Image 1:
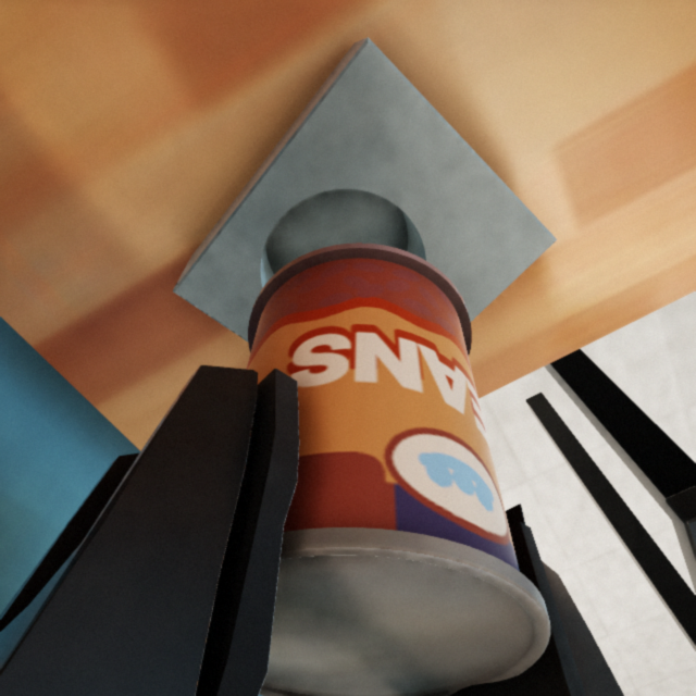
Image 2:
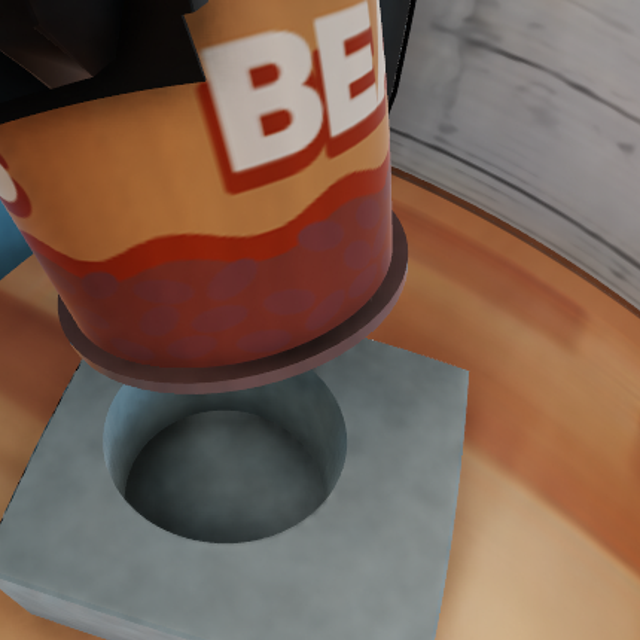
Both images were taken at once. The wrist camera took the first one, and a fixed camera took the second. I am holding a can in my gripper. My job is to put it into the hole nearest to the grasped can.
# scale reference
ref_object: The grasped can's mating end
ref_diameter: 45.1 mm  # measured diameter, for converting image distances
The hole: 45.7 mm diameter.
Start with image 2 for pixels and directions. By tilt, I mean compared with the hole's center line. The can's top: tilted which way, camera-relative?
Away from the camera.

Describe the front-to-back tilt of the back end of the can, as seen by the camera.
Leaning away from the camera

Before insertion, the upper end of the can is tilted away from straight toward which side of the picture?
Left

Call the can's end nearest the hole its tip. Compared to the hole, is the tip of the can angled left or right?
Right.

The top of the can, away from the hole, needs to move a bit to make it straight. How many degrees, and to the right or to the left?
12° to the right
